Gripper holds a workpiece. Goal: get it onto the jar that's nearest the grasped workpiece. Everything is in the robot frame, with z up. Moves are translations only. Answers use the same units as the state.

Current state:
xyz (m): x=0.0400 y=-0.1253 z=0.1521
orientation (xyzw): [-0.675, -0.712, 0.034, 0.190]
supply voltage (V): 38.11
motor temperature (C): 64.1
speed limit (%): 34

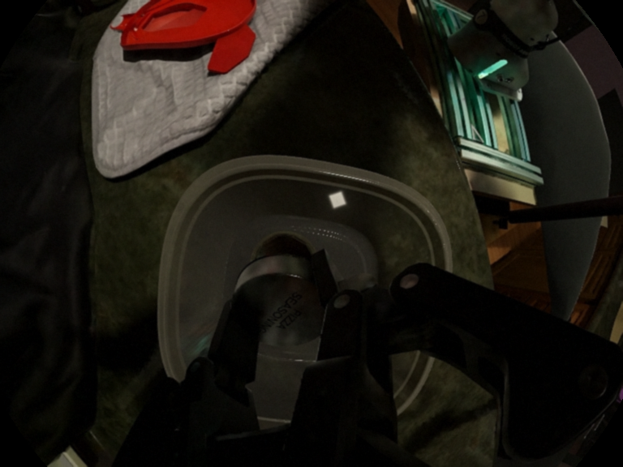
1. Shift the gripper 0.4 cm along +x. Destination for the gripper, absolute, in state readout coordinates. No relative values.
x=0.0440 y=-0.1253 z=0.1521
